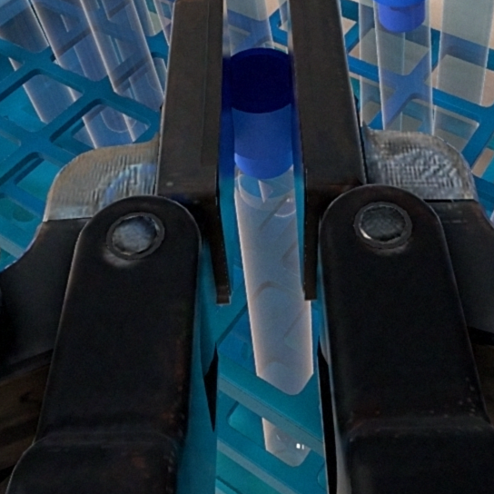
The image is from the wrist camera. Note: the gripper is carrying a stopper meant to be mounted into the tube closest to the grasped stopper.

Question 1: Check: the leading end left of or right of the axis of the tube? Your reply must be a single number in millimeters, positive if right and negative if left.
-0.3
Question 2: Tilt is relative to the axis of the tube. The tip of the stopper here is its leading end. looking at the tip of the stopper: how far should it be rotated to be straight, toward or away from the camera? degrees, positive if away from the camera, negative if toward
-6.0°
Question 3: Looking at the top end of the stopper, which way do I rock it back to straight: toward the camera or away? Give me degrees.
Away from the camera, 6.0°
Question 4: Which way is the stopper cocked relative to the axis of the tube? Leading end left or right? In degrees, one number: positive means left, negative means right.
0.3
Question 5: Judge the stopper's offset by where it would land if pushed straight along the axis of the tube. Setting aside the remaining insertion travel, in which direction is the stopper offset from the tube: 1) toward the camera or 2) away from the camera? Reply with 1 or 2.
2
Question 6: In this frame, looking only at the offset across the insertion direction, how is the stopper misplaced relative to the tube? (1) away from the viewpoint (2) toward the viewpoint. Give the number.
1
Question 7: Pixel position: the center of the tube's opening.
(269, 174)
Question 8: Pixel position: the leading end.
(265, 157)
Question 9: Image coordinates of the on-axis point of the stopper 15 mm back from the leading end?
(260, 96)
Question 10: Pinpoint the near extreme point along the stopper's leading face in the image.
(267, 182)
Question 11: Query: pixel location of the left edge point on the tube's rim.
(237, 177)
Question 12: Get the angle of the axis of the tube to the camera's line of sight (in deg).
41.8°
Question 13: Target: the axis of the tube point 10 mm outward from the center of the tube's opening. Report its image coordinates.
(265, 130)
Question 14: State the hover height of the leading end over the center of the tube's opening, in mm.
1.2 mm
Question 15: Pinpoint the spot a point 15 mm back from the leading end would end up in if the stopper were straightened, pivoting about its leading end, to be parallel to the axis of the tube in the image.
(259, 88)
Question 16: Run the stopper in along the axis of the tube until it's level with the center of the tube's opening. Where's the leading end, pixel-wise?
(265, 162)
